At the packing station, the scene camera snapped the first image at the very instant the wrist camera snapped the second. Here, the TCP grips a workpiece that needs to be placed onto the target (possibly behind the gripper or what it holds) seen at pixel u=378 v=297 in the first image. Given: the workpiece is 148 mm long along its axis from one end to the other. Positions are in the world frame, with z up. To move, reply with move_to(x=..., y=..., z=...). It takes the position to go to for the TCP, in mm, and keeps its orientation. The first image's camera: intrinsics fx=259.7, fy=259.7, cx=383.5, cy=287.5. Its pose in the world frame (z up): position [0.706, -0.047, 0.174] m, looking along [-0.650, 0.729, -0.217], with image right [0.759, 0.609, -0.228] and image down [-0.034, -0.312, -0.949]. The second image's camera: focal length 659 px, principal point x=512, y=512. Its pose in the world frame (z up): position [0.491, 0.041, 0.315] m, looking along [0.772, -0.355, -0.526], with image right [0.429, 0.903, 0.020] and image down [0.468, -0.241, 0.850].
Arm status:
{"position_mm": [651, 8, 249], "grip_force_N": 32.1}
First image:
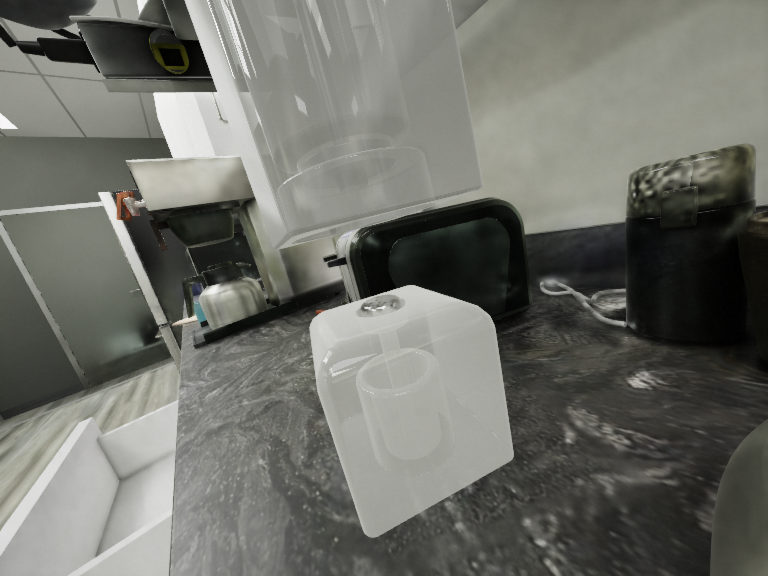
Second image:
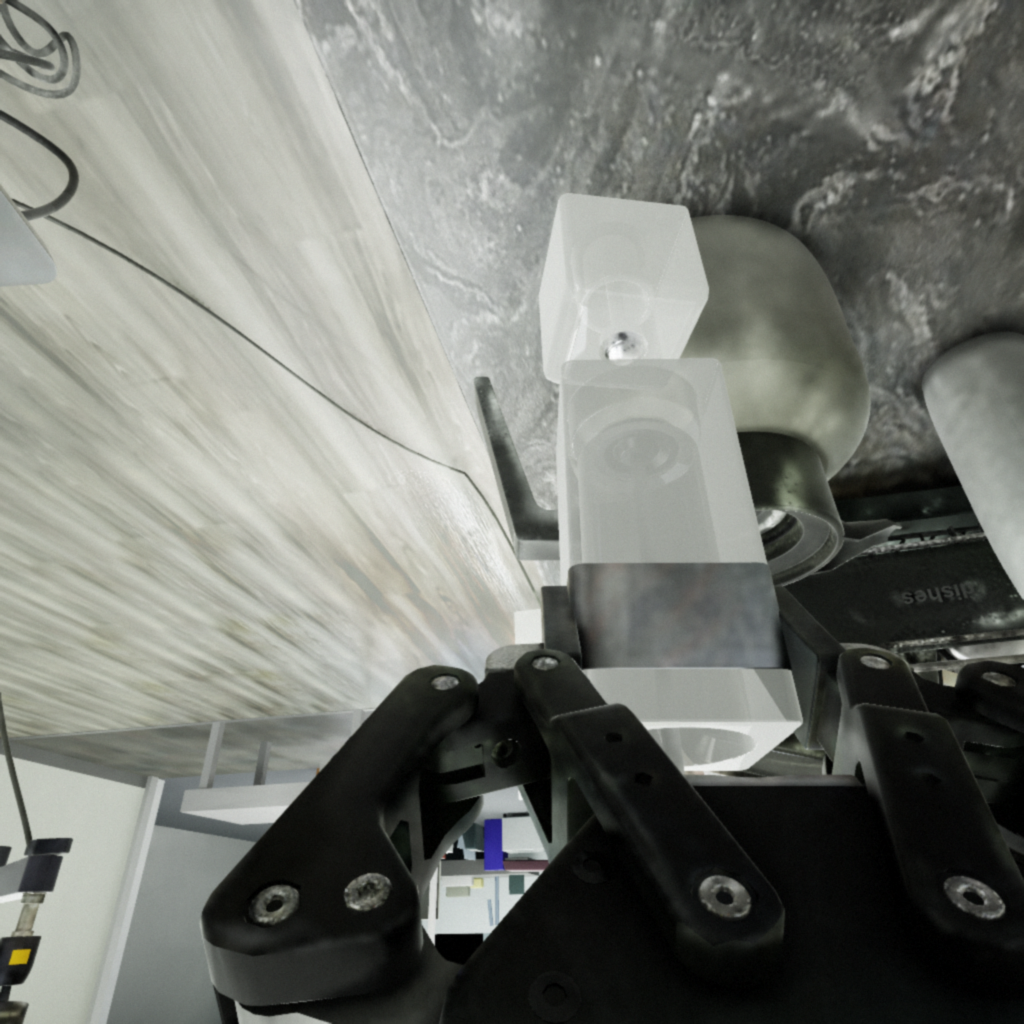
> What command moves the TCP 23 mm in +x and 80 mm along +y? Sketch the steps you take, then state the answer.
Now at [651, 8, 249]
Move by [23, 80, 0]
x: 651 + 23 = 674
y: 8 + 80 = 88
z: 249 + 0 = 249
=> move_to(x=674, y=88, z=249)
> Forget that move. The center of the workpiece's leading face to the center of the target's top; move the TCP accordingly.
move_to(x=649, y=9, z=227)
